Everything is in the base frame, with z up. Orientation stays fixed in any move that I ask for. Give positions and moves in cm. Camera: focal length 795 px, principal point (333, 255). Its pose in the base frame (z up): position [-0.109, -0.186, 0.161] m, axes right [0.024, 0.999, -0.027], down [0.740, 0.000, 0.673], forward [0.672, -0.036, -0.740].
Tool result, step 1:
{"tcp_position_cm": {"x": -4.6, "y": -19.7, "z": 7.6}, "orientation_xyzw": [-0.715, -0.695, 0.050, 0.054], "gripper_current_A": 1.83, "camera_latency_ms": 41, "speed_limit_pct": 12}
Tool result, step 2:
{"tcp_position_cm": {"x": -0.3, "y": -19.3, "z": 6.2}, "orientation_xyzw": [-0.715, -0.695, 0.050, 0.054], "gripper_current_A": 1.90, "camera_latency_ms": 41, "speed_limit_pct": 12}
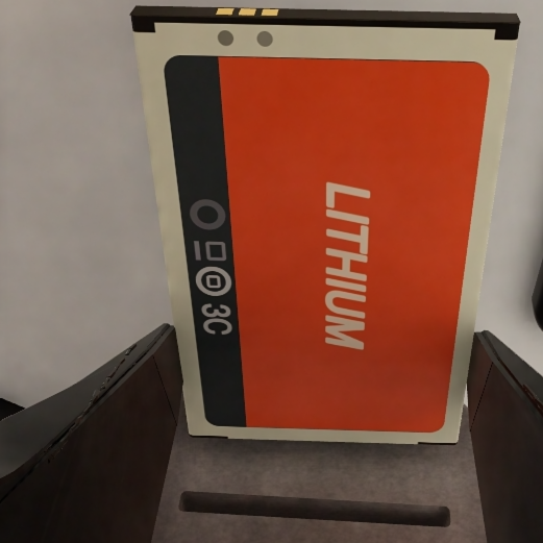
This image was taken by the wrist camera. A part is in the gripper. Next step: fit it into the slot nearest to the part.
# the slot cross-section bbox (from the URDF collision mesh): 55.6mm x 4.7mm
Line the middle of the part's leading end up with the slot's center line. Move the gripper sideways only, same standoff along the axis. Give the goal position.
{"x": -0.3, "y": -19.4, "z": 7.3}
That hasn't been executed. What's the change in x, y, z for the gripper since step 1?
{"x": 4.3, "y": 0.4, "z": -1.4}
